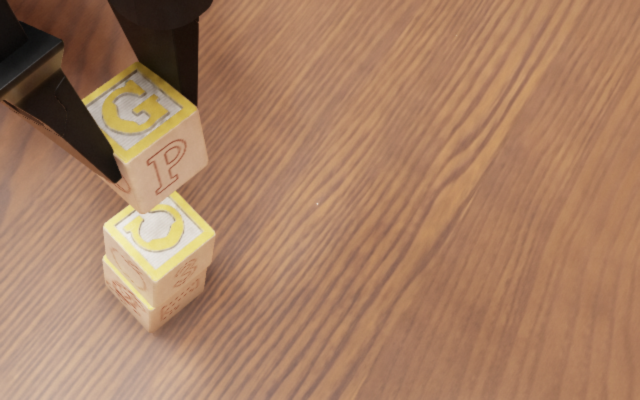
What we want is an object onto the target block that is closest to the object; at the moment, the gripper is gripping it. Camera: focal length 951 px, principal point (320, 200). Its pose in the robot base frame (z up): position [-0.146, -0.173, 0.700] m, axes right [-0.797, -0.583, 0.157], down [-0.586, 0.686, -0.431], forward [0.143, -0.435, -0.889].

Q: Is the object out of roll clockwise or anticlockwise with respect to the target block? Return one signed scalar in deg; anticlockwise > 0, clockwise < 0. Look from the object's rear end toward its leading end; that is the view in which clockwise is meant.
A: +0.1

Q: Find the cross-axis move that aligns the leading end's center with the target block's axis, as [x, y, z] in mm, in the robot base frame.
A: [-8.9, 4.4, 0.0]

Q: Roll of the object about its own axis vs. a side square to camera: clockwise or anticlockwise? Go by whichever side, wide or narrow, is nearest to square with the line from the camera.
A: anticlockwise

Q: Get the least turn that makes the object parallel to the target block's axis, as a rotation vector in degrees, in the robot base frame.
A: [0, -13, 0]

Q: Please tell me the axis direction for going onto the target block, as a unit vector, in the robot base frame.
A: [0.00, 0.00, -1.00]

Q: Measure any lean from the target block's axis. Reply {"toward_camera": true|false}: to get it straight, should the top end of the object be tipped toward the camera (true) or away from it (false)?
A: {"toward_camera": true}

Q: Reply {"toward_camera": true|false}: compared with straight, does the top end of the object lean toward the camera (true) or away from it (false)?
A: {"toward_camera": false}

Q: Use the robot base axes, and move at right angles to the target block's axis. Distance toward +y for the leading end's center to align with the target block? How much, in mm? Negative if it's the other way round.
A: +4

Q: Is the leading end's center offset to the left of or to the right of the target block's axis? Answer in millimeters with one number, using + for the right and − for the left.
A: -4

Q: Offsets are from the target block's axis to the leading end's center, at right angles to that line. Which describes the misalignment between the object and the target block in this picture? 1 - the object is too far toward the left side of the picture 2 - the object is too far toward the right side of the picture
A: 1

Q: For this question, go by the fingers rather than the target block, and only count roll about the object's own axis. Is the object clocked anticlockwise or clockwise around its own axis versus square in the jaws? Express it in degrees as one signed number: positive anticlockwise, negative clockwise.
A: -5.3

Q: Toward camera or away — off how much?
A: 9 mm away from the camera.

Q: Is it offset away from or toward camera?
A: Away
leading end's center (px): (148, 164)
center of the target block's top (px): (159, 229)
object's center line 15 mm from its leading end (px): (140, 138)
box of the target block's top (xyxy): [100, 177, 218, 283]
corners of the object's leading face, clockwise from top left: (86, 165), (154, 115), (210, 163), (142, 217)
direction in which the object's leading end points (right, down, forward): [0.02, 0.55, 0.84]
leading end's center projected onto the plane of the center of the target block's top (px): (149, 206)
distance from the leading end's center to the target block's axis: 10 mm
